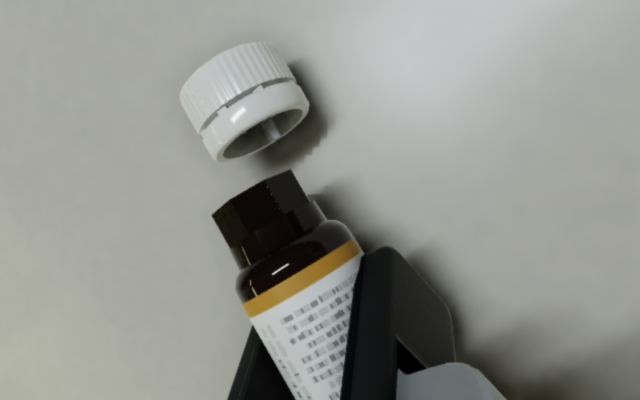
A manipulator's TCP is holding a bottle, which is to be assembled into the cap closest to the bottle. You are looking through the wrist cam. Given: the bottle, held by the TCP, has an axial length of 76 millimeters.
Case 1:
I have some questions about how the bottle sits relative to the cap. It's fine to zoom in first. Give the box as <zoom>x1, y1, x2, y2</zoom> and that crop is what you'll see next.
<zoom>80, 30, 450, 400</zoom>
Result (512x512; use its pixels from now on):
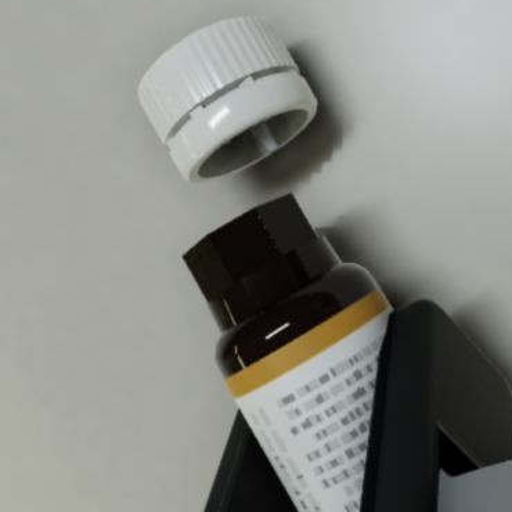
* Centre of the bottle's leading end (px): (240, 226)
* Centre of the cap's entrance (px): (253, 144)
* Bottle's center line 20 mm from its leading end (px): (315, 353)
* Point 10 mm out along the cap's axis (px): (287, 202)
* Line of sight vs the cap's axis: 76 deg
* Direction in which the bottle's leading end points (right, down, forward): [-0.51, -0.86, 0.07]

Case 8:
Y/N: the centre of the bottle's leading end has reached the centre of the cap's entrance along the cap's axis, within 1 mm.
No
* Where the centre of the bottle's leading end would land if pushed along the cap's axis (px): (202, 160)
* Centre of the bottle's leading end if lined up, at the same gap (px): (289, 205)

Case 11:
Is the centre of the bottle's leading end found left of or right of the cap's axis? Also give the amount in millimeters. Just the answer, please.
7.4 mm left

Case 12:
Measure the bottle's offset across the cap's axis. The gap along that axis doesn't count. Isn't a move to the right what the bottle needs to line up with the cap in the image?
Yes

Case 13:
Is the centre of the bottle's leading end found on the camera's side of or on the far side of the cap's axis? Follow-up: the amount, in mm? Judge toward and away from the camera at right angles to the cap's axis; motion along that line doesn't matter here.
6.2 mm to the camera's side
